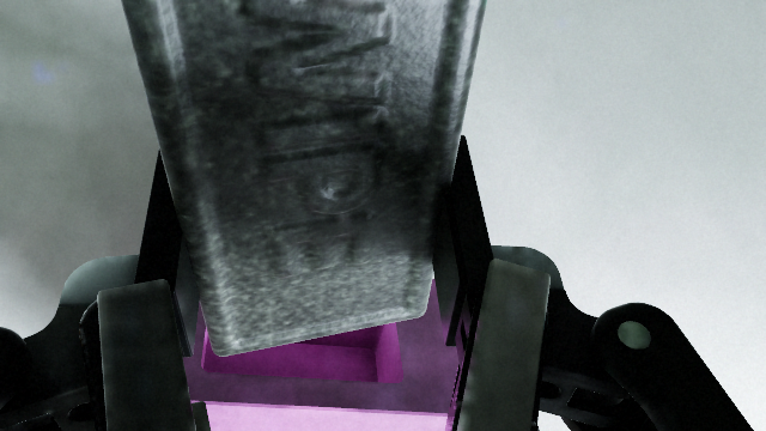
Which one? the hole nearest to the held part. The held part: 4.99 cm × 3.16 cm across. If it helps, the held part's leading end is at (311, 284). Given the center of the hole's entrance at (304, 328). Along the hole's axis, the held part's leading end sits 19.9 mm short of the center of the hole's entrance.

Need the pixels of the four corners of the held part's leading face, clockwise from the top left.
(200, 251), (392, 219), (426, 318), (215, 361)
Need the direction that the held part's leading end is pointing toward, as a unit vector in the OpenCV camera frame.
[-0.06, 0.64, 0.77]
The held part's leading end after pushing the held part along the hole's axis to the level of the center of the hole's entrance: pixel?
(299, 339)
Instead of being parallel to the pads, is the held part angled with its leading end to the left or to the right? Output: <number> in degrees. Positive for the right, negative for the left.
-0.1
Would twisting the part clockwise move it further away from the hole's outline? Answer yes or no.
No
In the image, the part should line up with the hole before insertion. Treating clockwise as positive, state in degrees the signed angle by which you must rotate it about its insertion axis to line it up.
+11.2°
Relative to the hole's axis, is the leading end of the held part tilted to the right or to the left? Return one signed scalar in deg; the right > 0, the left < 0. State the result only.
+7.6
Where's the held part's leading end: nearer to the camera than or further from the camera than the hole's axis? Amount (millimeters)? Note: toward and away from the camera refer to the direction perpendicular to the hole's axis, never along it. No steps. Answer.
Nearer, 3.9 mm
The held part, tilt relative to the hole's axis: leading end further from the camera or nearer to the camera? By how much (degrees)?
Further, 13.1 deg
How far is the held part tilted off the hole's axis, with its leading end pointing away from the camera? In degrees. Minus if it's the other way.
+13.1
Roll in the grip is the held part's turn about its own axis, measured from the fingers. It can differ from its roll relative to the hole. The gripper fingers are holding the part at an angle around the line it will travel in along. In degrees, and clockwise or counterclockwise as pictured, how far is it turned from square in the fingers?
10.6 degrees, counterclockwise
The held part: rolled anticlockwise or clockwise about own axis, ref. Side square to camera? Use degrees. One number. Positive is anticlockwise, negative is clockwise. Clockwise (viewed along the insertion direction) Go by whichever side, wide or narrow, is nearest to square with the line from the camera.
+9.5
